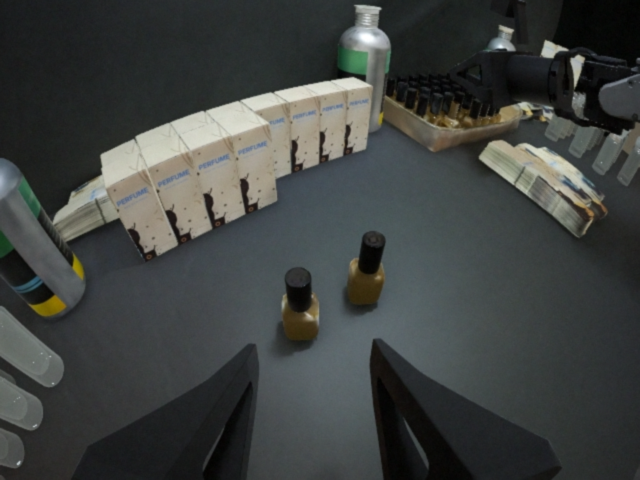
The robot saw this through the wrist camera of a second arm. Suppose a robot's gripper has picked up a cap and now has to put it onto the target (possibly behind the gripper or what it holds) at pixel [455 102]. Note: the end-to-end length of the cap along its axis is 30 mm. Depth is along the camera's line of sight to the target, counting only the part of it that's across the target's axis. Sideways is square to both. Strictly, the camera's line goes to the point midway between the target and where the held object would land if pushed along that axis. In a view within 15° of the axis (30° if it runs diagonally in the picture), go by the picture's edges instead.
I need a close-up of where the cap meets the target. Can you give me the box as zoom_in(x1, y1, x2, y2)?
zoom_in(420, 40, 520, 140)
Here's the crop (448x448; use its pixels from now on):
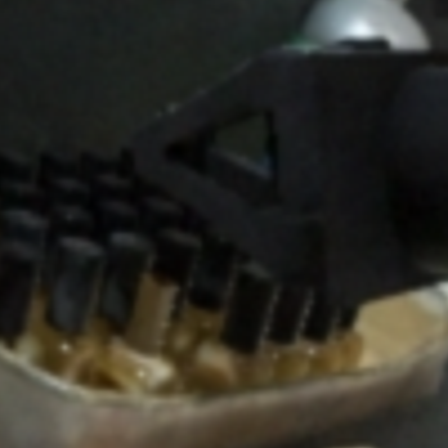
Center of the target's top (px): (159, 280)
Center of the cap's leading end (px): (179, 197)
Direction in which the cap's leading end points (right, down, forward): [0.10, 0.70, 0.71]
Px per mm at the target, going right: 3.1
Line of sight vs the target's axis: 72 degrees
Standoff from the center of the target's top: 29 mm
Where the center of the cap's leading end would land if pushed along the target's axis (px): (159, 280)

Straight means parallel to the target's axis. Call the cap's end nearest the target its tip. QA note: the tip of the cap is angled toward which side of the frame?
Right

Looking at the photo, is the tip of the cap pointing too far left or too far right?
It's pointing too far right.

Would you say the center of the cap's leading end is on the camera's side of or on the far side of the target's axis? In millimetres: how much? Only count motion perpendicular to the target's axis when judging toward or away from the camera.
Unclear from this view: somewhere between 15 mm to the camera's side and 6 mm to the far side. I'd look again from closer, or from another side.
